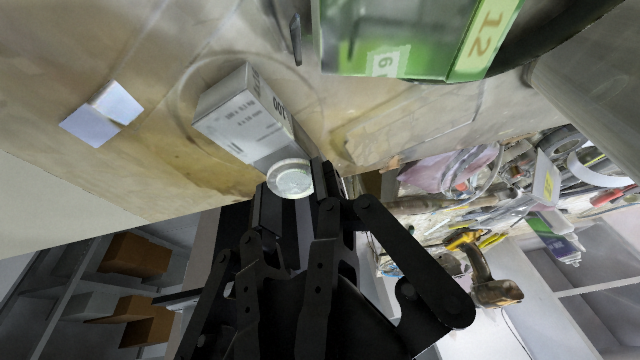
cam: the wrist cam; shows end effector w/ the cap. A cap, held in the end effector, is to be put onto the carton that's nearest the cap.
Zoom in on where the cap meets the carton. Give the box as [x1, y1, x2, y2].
[180, 80, 340, 240]
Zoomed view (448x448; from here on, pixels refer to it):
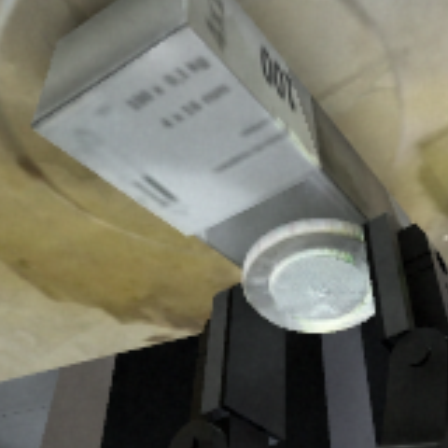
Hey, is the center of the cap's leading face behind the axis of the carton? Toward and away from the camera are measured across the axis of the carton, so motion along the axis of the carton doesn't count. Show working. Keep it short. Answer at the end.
Leading end at (319, 273), carton at (320, 261)
Gap along the axis ≈ 7.2 mm
Pushed straight on, it lands at (317, 252)
Its miss has a component of 9.3 px toward the viewer
Scale that way ≈ 2.39 px/mm
Offset = 9.3 / 2.39 = 3.9 mm
So: No
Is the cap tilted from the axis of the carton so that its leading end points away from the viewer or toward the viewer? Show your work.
If it were straight, the cap would be seen about 51° from end-on
It's seen about 46° from end-on
Its rear end leans 51 - 46 = 5° toward the viewer, so its leading end points away from the viewer
So: Away
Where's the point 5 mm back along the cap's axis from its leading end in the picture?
(320, 287)
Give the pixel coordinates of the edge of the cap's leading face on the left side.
(243, 278)
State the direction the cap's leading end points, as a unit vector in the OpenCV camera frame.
[-0.12, -0.73, 0.67]
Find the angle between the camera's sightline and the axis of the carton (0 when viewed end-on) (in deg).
50°
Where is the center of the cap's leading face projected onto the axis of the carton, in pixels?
(322, 282)
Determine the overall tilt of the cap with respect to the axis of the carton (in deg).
5°
